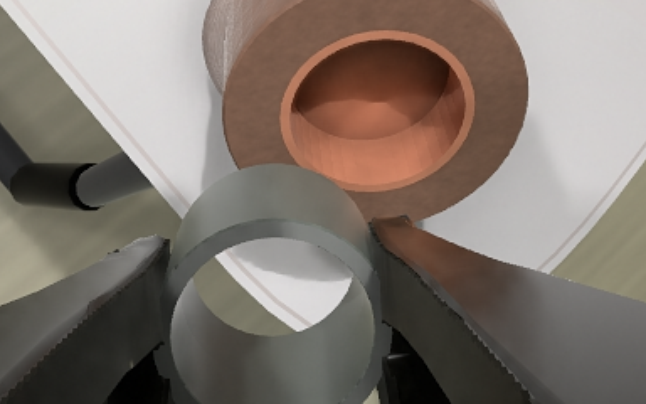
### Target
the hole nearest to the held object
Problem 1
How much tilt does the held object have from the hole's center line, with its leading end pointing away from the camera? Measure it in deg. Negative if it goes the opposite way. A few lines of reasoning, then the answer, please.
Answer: Leading end at [273, 258]
20 mm back along its center line: [273, 327]
If it were straight, that would be at [279, 385]
The difference has a component of 46.5 px nearer to the camera
At about 6.07 px/mm, that's 46.5 / 6.07 = 7.7 mm
Its rear end leans asin(7.7 / 20) = 23° that way, so its leading end points further from the camera
=> 23

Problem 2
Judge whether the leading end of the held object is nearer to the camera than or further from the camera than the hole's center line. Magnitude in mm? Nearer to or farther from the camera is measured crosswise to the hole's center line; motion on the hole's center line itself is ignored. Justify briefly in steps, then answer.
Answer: Leading end at [273, 258], hole at [378, 115]
Gap along the axis ≈ 32.3 mm
Pushed straight in, it lands at [267, 117]
Its miss has a component of 14.3 px nearer to the camera
Scale that way ≈ 4.94 px/mm
Offset = 14.3 / 4.94 = 2.9 mm
=> 2.9 mm nearer
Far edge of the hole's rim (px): [384, 183]
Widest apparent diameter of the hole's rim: 177 px
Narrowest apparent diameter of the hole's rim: 143 px
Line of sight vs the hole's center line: 36 degrees
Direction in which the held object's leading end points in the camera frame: [-0.10, -0.16, 0.98]
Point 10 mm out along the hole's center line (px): [386, 152]
